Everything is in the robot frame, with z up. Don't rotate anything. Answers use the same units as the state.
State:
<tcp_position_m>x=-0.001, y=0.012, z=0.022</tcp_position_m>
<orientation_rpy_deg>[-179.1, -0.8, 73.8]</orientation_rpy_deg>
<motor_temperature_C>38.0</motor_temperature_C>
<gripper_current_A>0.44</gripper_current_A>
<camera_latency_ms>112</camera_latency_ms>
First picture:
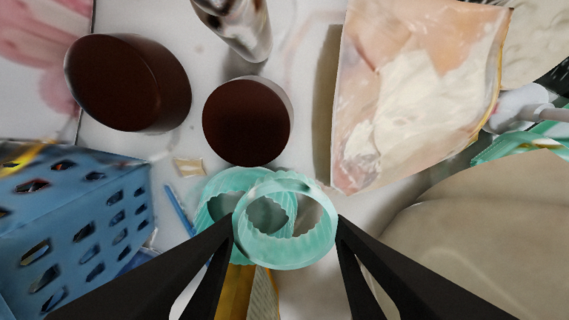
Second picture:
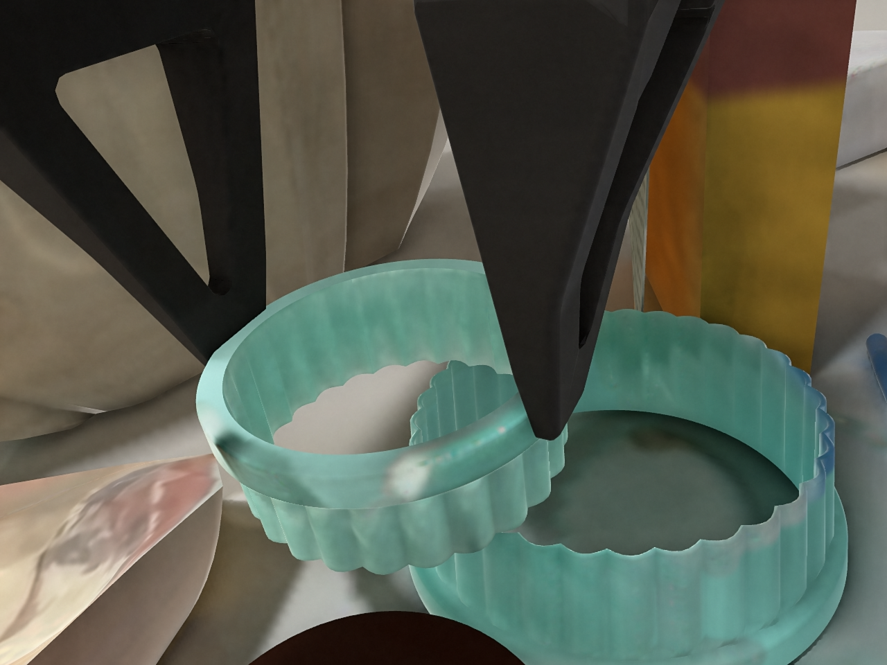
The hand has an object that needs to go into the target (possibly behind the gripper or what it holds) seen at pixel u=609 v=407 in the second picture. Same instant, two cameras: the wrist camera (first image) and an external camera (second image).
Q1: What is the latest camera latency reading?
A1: 112 ms
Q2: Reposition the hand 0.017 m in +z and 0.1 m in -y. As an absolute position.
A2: x=-0.001, y=-0.088, z=0.039
